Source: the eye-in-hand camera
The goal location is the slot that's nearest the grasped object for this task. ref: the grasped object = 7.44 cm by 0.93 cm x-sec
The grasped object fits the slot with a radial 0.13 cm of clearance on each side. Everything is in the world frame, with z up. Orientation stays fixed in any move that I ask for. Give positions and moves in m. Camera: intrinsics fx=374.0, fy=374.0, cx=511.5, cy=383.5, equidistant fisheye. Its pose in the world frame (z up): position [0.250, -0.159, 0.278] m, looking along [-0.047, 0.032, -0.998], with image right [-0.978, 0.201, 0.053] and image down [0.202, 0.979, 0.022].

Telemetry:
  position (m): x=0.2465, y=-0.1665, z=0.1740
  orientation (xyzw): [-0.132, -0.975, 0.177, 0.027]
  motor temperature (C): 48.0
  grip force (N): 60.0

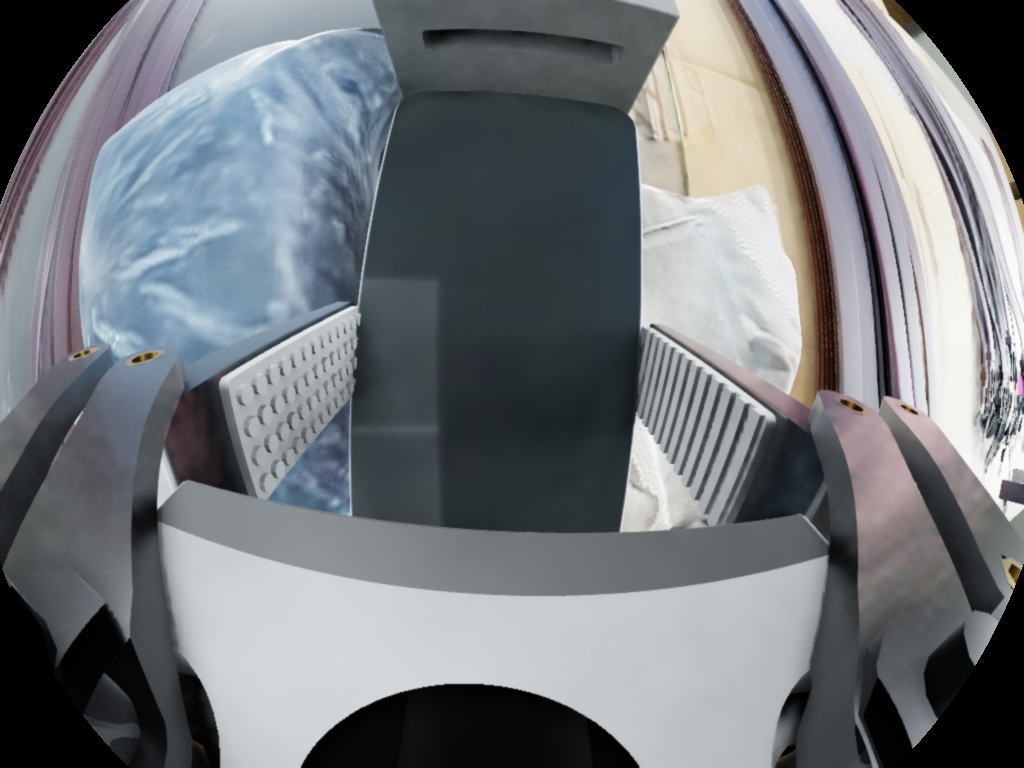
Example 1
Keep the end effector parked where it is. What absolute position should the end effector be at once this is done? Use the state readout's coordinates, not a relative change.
x=0.2465, y=-0.1665, z=0.1740

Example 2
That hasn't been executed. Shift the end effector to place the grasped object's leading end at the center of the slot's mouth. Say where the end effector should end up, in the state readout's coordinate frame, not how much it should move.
x=0.2356, y=-0.2054, z=0.1669
